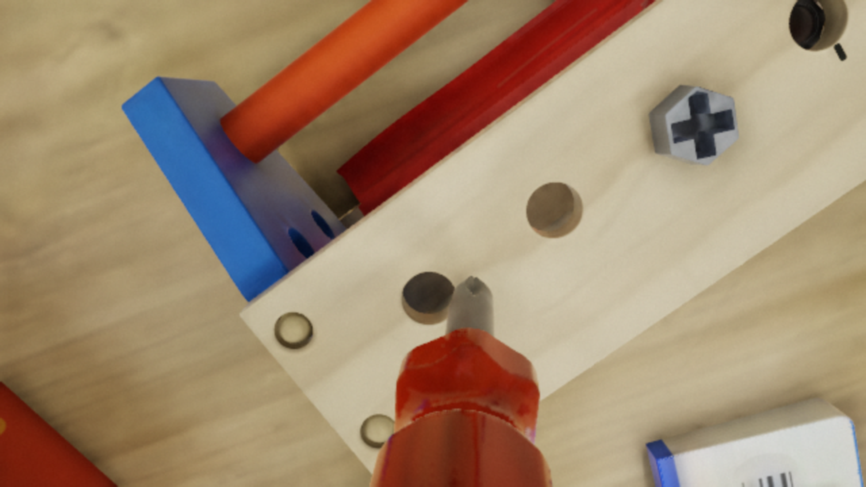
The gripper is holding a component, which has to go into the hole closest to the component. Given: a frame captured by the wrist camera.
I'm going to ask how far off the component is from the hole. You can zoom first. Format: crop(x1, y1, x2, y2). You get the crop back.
crop(320, 180, 570, 430)
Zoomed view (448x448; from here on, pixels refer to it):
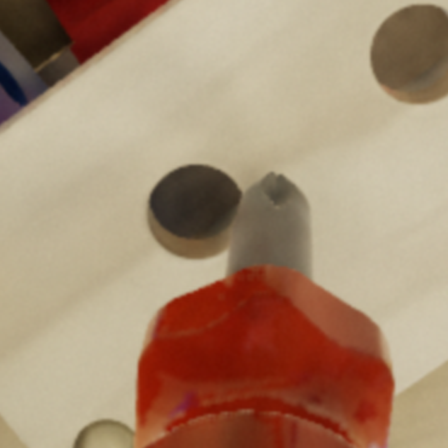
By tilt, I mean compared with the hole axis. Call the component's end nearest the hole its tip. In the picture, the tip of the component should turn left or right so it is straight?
left
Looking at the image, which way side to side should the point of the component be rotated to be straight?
Left
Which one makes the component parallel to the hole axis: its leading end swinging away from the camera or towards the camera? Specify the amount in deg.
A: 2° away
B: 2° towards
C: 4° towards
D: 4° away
D
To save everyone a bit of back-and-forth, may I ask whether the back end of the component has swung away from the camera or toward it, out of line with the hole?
Away
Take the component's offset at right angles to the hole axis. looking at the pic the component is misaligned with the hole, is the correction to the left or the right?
to the left
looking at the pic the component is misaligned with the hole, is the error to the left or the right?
to the right
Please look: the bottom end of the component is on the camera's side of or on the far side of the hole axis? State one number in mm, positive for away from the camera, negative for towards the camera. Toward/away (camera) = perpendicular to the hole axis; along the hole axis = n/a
-5
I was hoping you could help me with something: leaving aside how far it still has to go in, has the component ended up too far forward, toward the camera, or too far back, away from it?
forward
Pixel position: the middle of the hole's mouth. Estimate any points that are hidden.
(196, 212)
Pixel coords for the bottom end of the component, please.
(274, 185)
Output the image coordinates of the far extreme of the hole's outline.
(205, 258)
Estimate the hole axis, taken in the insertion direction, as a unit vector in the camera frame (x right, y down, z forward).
[-0.03, -0.21, 0.98]
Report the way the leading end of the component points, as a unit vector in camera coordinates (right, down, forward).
[0.08, -0.30, 0.95]
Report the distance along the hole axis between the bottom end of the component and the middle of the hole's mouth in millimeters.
9 mm
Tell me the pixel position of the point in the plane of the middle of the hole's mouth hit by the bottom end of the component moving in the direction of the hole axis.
(269, 168)
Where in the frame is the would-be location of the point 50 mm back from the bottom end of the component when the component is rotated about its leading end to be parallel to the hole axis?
(318, 323)
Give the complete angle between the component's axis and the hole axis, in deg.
8°
